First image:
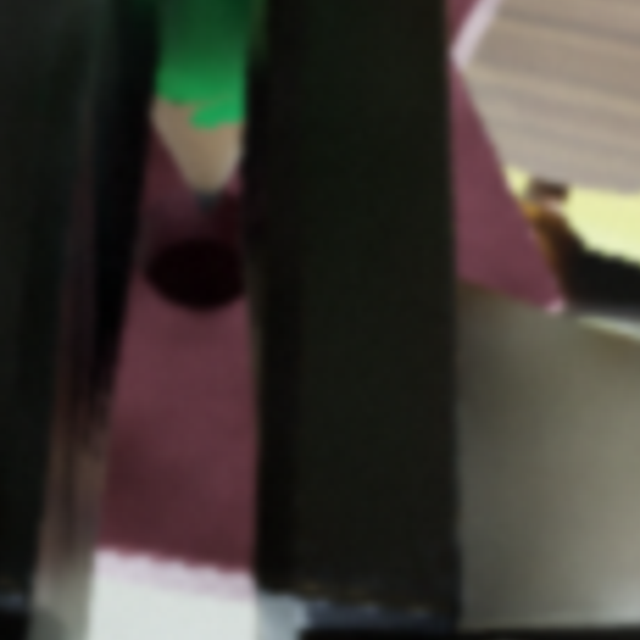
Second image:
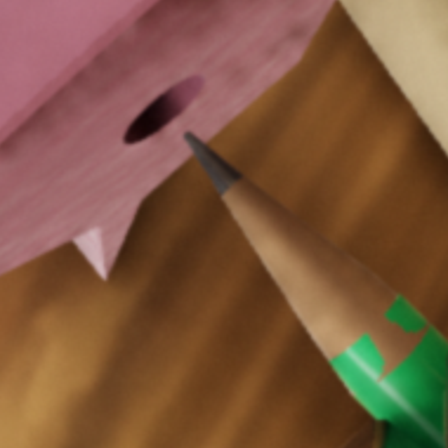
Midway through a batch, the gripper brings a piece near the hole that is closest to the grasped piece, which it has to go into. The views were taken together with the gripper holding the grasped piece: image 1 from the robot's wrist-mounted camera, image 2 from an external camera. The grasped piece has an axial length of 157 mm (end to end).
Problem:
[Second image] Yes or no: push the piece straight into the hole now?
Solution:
No. Swing the piece's rear end 2 degrees left and 4 degrees to the near side, pivoting on its leading end. Move the piece 1.9 mm to the near side. Then push it straight in.

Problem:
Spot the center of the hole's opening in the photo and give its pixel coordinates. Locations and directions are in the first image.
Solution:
(200, 246)

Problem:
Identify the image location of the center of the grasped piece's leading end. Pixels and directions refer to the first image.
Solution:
(207, 209)

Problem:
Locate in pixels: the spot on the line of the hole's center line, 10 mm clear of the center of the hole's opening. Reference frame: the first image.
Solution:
(201, 199)

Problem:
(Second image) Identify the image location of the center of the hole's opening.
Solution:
(164, 109)

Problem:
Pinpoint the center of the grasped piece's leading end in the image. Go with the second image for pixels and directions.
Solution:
(184, 132)

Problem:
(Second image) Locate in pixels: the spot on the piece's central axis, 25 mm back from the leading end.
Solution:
(393, 356)

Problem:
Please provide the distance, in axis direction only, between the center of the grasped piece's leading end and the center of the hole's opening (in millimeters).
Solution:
2.1 mm

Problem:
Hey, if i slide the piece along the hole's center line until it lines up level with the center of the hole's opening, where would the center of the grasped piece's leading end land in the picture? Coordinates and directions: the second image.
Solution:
(169, 113)

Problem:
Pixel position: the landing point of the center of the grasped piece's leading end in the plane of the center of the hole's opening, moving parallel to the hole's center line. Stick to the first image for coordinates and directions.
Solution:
(206, 219)

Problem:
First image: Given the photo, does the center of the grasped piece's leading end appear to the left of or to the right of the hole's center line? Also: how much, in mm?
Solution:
Right, 0.4 mm
